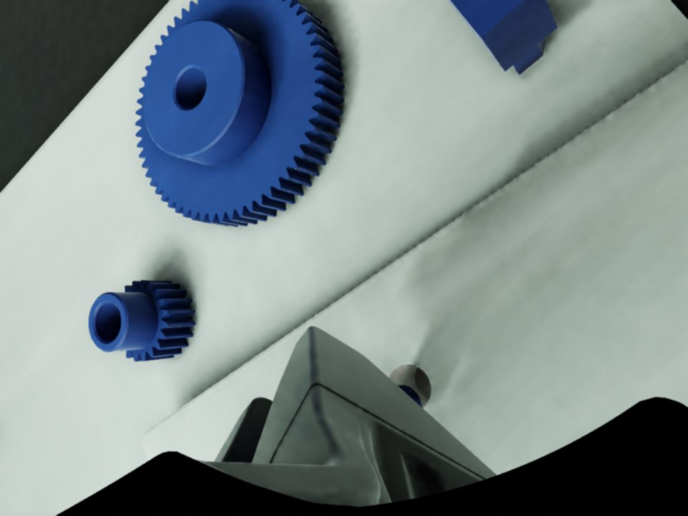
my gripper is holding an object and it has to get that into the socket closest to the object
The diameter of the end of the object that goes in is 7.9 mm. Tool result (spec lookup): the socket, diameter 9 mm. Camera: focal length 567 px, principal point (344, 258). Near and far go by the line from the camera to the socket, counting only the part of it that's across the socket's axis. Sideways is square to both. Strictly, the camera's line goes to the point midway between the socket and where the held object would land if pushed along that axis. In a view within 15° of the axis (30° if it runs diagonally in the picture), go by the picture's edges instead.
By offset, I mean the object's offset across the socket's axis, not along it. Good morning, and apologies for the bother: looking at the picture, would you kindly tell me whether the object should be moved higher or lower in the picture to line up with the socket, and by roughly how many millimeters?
Higher, by 2.9 mm
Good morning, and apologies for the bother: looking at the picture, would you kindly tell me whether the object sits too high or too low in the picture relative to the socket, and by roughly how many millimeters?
Too low, by 2.9 mm
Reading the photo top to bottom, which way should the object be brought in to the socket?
Toward the top
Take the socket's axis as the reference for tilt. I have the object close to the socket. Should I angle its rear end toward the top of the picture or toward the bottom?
Bottom
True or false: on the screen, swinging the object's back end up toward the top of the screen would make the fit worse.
True
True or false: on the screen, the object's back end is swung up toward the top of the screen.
True
